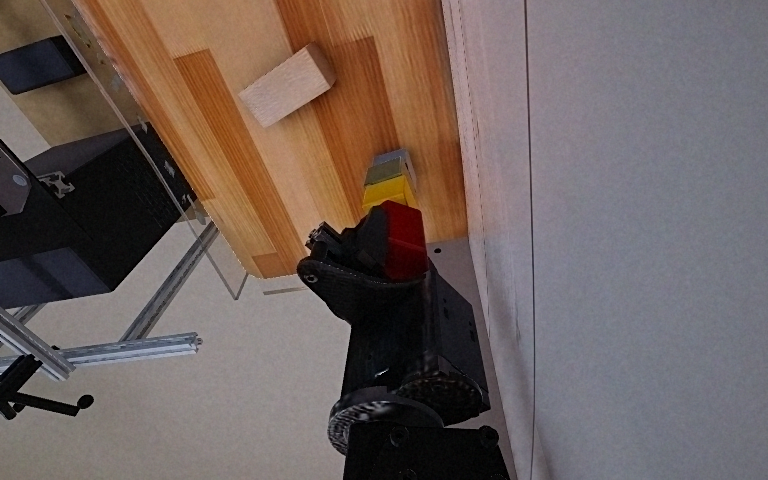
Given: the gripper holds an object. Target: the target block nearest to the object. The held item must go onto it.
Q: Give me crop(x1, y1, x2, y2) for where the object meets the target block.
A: crop(320, 150, 480, 310)
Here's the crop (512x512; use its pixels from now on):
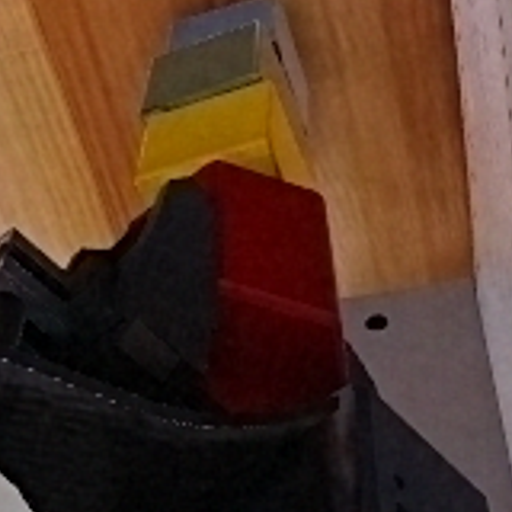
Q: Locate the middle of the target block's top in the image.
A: (225, 220)
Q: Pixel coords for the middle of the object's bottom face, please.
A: (233, 252)
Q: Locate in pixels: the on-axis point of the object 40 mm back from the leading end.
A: (234, 383)
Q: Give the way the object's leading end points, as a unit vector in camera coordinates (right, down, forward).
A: [0.01, -0.57, 0.82]
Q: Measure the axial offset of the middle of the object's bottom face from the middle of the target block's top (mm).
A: 17.5 mm
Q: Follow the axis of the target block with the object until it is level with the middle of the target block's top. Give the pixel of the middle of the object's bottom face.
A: (236, 203)
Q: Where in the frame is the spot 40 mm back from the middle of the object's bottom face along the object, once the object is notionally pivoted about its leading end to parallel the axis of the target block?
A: (224, 390)
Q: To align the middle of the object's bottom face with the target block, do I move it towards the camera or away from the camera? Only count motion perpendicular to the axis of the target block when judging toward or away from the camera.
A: away
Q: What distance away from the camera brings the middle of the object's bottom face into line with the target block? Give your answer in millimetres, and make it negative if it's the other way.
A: 4.3
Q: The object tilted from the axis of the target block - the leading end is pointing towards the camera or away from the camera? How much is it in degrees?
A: away, 2.5 degrees
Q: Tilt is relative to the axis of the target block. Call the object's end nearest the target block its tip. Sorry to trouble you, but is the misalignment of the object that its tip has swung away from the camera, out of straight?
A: Yes
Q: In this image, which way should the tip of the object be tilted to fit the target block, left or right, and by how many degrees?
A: Right, 2.4 degrees
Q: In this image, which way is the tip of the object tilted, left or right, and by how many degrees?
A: Left, 2.4 degrees
